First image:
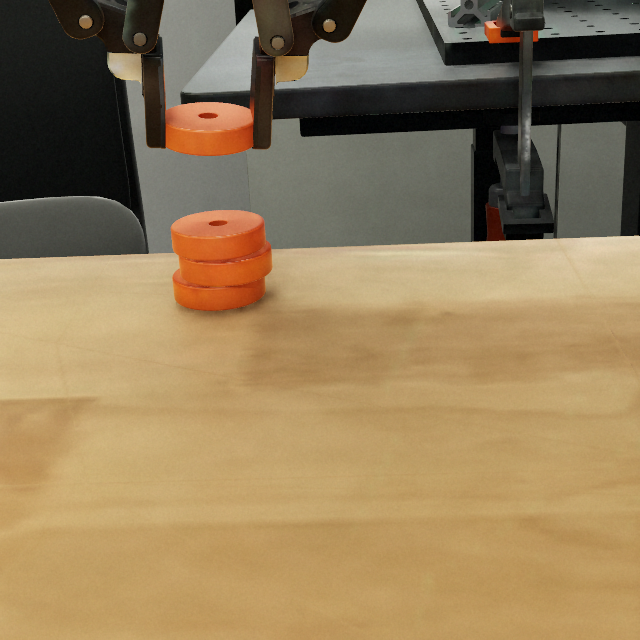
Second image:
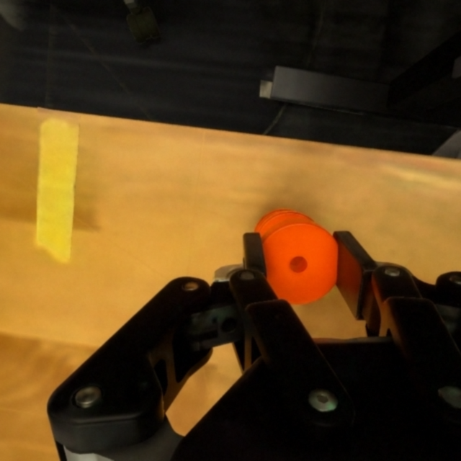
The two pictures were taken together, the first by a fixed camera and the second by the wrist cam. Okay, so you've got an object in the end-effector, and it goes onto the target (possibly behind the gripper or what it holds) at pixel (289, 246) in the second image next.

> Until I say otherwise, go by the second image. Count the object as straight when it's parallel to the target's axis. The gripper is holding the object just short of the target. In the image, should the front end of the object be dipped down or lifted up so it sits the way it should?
down
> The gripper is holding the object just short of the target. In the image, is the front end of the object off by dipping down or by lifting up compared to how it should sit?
up
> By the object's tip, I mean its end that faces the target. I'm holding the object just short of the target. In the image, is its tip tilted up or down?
Up
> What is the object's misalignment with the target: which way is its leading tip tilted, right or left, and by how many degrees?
Left, 4 degrees
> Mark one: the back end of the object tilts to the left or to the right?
right
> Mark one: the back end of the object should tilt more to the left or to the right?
left
